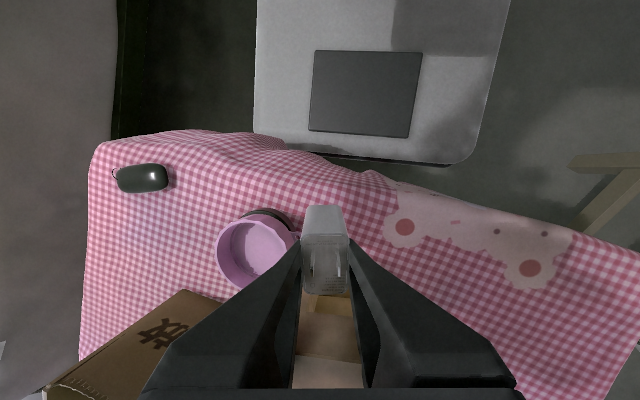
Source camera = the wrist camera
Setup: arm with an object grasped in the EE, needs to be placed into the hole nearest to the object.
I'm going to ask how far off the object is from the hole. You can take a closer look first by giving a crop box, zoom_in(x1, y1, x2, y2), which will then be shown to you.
zoom_in(210, 190, 390, 370)
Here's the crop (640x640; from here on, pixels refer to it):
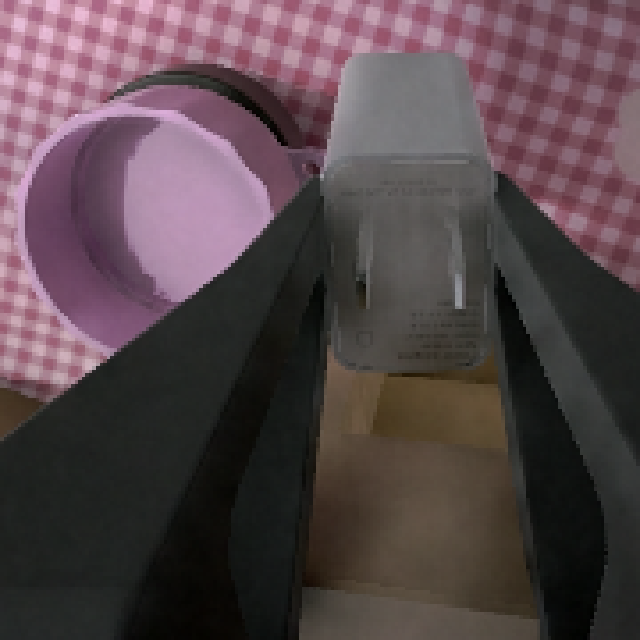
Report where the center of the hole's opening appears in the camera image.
(439, 350)
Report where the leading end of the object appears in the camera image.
(409, 284)
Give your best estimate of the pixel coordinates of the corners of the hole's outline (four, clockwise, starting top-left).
(383, 281), (513, 291), (520, 451), (337, 431)
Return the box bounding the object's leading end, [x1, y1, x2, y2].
[341, 218, 481, 373]
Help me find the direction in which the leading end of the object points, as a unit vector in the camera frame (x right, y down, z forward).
[0.02, 0.95, 0.32]
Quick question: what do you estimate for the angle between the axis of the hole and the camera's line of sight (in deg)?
56
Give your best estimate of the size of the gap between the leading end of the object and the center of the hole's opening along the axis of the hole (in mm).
12
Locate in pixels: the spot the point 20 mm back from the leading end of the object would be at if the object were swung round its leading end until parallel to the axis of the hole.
(409, 186)
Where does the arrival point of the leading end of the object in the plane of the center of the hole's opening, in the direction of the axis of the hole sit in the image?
(409, 340)
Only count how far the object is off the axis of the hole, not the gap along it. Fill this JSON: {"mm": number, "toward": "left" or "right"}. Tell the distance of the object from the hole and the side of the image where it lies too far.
{"mm": 6, "toward": "left"}
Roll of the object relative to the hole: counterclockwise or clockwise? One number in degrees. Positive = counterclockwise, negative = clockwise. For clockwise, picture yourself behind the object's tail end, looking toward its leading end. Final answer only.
8
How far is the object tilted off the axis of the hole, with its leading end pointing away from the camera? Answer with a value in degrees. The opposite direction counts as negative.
9
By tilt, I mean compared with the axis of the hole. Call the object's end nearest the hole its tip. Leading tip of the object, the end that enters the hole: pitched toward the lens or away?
Away
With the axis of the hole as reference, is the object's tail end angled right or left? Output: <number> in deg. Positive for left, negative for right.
1
